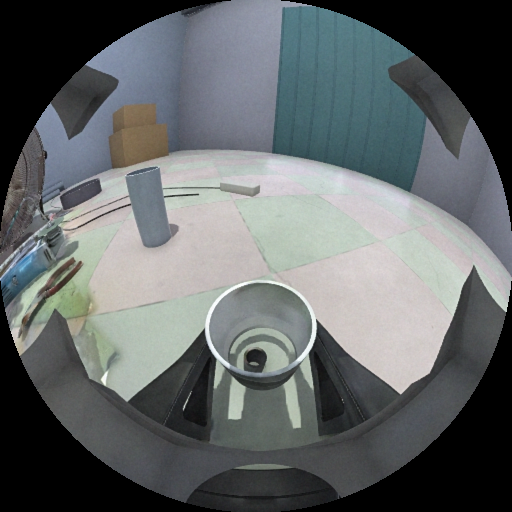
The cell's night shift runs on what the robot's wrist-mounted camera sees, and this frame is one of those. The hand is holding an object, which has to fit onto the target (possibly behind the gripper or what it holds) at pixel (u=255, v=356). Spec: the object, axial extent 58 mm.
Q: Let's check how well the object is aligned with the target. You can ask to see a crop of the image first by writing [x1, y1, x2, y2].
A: [210, 280, 340, 410]
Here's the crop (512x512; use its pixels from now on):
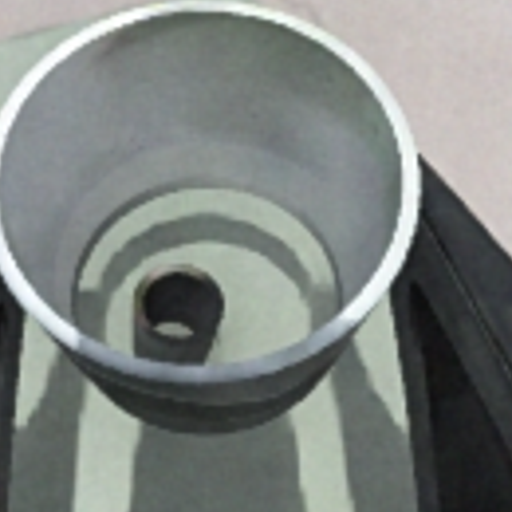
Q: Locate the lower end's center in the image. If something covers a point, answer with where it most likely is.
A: (206, 301)
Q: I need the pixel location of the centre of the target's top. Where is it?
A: (178, 303)
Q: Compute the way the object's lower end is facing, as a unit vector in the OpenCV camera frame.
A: [0.05, 0.76, 0.65]
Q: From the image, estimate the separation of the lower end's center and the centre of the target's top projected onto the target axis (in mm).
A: 3 mm
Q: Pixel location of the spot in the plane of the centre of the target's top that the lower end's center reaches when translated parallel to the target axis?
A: (205, 306)
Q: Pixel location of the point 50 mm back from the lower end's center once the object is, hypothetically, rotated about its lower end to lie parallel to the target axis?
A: (239, 178)
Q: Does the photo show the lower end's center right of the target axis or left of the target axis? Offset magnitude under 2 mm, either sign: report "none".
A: right
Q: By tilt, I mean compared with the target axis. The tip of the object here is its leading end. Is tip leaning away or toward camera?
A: away
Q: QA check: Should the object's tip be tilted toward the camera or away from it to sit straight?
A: The tip should be tilted 4° toward the camera.
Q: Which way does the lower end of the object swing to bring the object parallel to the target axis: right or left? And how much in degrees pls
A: left, 5°
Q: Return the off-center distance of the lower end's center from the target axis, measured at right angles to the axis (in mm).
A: 5 mm
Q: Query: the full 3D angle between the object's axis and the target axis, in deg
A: 7°
